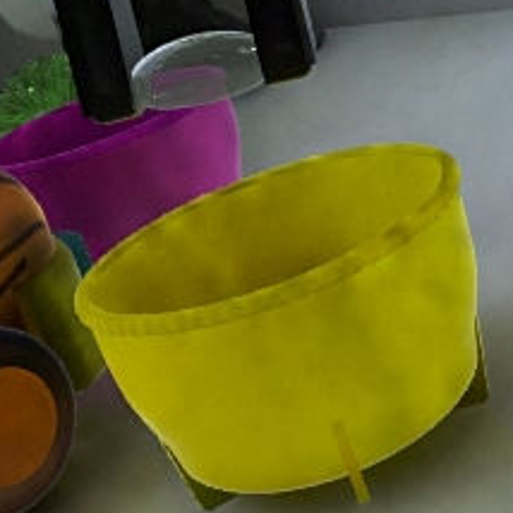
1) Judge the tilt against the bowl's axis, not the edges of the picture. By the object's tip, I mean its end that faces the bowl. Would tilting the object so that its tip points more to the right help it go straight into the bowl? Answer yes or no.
yes
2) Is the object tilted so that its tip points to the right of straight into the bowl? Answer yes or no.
no
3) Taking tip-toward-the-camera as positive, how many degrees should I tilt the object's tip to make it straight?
-24 degrees
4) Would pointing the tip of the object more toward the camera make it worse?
Yes
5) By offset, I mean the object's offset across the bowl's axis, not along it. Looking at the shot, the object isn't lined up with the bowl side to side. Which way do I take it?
Right
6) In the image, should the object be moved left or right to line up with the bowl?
Right
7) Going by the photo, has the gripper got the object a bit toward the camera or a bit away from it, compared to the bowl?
A bit toward the camera, 7.4 mm.
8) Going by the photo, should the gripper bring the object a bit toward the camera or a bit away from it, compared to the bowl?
A bit away from the camera, 7.4 mm.
